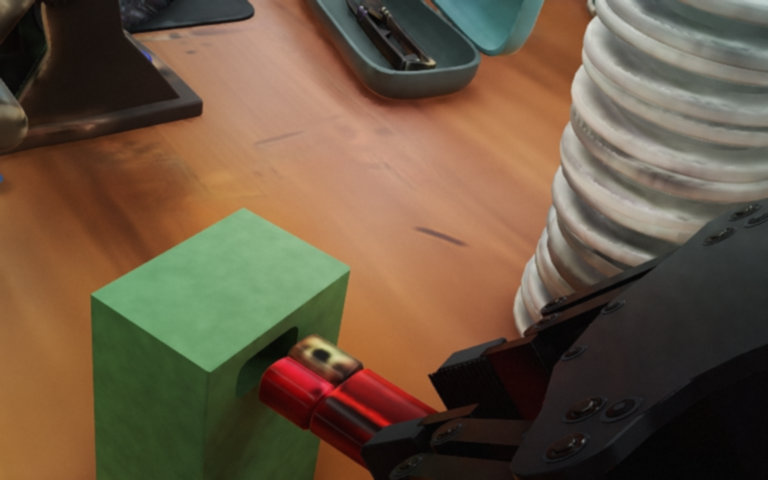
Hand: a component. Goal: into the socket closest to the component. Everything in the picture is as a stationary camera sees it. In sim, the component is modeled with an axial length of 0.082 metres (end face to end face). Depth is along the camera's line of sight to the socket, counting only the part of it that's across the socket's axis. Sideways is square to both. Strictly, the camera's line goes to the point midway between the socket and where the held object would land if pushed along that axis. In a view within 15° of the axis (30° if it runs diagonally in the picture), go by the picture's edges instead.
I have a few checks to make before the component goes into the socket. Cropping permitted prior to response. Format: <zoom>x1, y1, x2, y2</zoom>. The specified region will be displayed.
<zoom>150, 210, 360, 420</zoom>
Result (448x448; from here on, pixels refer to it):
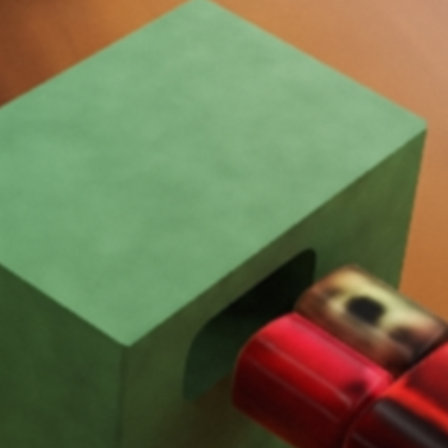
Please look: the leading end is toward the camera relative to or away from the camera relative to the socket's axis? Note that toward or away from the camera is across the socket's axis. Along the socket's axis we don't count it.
away
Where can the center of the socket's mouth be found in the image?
(251, 322)
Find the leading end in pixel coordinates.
(286, 326)
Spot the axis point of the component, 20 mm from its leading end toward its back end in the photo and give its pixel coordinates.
(430, 417)
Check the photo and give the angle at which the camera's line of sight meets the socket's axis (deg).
65 degrees
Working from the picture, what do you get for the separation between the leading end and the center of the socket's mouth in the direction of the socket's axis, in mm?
2.2 mm
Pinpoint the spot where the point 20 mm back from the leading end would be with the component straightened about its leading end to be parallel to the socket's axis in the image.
(431, 417)
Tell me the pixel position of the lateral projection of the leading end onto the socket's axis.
(267, 331)
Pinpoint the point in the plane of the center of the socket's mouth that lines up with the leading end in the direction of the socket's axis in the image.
(270, 316)
